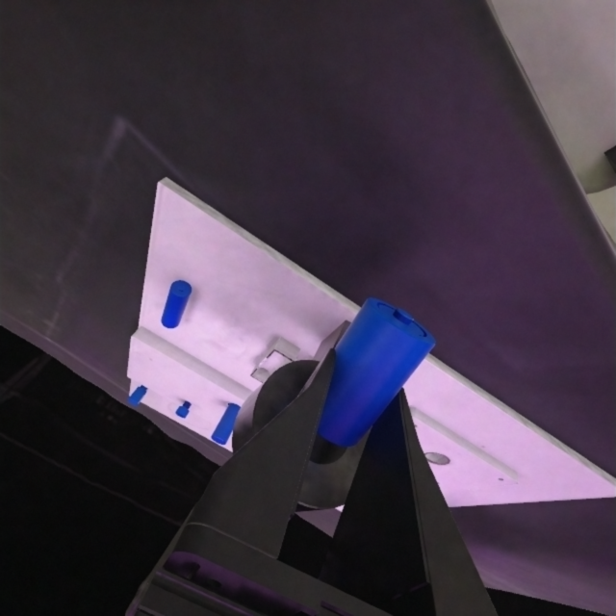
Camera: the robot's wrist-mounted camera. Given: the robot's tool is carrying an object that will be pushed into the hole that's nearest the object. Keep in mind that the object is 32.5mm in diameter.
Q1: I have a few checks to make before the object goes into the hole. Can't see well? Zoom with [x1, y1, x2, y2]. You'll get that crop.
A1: [230, 290, 460, 520]
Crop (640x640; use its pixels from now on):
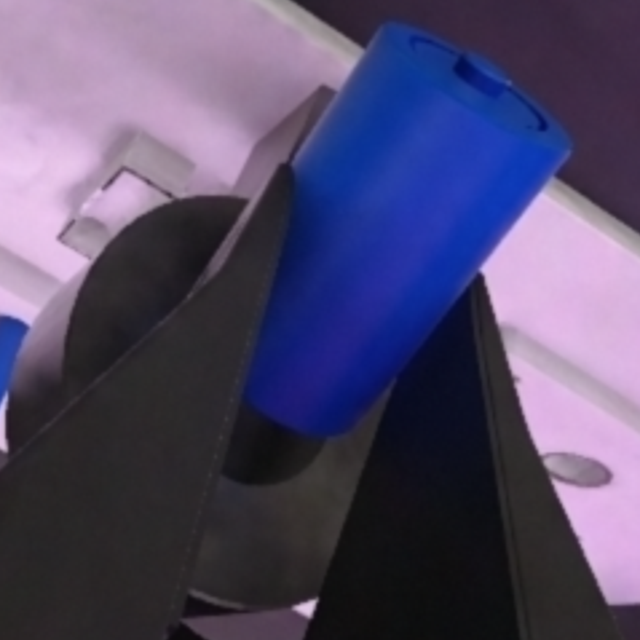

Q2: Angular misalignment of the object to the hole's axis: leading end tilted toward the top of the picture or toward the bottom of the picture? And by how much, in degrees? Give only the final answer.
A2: down, 23°

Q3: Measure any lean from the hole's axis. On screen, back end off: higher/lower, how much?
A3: Higher, 23°

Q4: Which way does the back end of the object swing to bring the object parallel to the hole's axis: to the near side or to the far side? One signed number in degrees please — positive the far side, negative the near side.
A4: -20

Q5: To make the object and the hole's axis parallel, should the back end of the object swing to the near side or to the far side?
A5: near side

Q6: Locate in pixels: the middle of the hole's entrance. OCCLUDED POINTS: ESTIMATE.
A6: (252, 376)

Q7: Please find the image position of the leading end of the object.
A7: (279, 358)

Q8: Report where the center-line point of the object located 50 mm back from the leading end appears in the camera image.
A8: (446, 123)

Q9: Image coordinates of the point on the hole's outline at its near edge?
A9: (172, 417)

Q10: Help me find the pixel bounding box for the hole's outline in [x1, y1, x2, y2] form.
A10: [163, 280, 334, 485]

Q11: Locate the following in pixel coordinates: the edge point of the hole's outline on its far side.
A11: (322, 341)

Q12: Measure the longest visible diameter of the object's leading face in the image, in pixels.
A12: 201 px

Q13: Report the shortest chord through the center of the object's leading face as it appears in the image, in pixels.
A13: 106 px

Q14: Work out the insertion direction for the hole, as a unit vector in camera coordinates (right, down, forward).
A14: [-0.46, 0.51, 0.73]

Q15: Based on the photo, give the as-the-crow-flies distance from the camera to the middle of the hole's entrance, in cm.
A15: 16.1 cm

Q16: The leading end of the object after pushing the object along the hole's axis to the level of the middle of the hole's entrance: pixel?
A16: (257, 369)

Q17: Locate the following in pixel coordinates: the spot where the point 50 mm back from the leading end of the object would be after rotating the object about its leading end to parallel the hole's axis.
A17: (479, 257)

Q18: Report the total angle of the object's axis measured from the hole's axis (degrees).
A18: 30°
